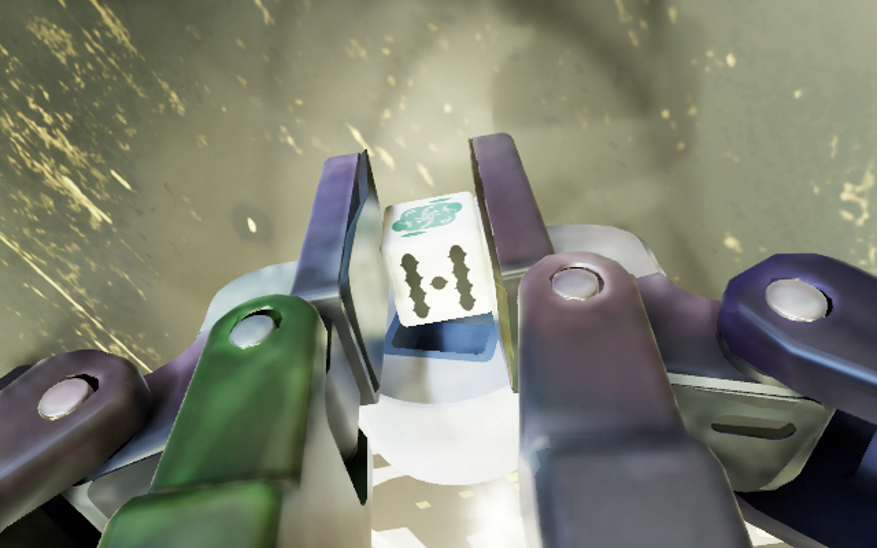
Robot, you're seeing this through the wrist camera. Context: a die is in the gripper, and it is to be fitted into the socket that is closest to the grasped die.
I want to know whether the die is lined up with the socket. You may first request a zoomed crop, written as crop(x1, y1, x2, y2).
crop(310, 160, 550, 400)
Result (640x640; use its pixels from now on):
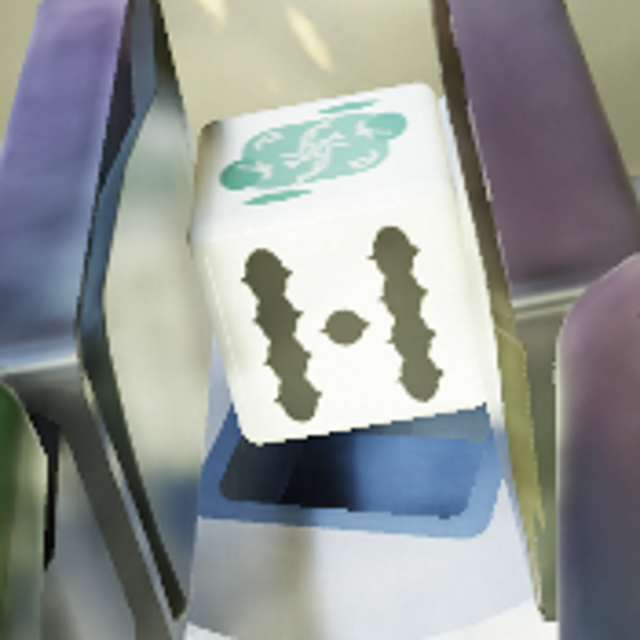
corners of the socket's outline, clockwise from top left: (287, 334), (514, 345), (463, 520), (211, 499)
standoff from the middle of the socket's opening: 5.2 mm
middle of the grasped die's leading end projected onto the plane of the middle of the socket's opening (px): (376, 420)
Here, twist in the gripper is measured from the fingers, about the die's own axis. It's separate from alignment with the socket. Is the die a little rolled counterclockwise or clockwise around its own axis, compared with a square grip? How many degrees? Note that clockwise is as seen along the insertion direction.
1° counterclockwise
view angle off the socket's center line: 49°
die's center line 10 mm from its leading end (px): (336, 232)
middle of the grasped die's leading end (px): (364, 361)
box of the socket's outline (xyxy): [211, 334, 514, 520]
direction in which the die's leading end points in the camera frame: [0.18, 0.83, 0.52]
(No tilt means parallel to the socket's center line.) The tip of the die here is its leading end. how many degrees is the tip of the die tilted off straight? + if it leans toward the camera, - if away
+5°
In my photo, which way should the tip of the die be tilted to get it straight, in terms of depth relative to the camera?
Away from the camera
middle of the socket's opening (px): (368, 419)
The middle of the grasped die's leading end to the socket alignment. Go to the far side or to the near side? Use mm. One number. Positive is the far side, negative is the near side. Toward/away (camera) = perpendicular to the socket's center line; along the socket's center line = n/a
0.2
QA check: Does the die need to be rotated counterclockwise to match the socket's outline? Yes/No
No
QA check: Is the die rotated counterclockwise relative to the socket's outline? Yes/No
Yes
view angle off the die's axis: 56°
